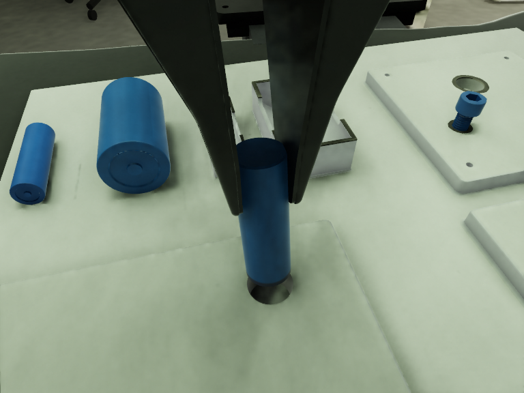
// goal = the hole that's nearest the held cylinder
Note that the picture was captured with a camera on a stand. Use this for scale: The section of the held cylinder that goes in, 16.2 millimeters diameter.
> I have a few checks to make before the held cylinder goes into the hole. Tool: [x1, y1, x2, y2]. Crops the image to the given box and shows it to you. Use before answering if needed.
[120, 70, 370, 320]
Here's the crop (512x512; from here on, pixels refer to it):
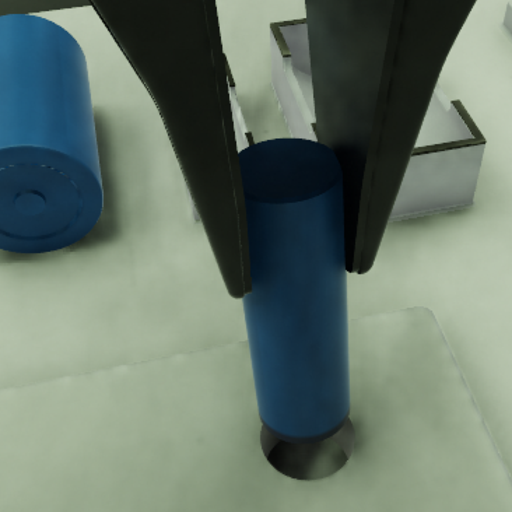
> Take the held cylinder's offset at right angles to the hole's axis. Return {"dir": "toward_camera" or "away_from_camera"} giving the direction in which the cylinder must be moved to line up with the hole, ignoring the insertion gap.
{"dir": "toward_camera"}
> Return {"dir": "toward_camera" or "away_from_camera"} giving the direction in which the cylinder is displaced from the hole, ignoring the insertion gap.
{"dir": "away_from_camera"}
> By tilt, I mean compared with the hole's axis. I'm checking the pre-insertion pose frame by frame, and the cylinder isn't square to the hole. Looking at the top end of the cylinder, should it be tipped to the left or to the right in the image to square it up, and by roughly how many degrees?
To the right, about 3°
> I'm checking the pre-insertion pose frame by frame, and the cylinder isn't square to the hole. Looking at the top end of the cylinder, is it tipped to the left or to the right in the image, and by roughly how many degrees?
To the left, about 3°
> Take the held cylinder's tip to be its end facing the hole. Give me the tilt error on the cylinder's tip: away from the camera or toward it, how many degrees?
Toward the camera, 8°
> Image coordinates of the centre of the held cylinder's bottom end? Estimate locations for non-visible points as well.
(304, 408)
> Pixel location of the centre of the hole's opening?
(307, 435)
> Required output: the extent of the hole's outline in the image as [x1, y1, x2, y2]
[260, 396, 354, 478]
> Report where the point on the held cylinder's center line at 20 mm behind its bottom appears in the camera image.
(298, 325)
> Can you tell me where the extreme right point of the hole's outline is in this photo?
(354, 436)
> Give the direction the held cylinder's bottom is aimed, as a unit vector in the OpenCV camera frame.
[0.06, 0.78, 0.63]
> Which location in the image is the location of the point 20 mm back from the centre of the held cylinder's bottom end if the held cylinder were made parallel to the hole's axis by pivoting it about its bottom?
(304, 340)
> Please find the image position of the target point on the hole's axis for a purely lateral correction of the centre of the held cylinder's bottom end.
(307, 417)
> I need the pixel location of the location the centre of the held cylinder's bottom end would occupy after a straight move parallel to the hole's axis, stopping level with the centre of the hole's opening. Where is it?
(304, 426)
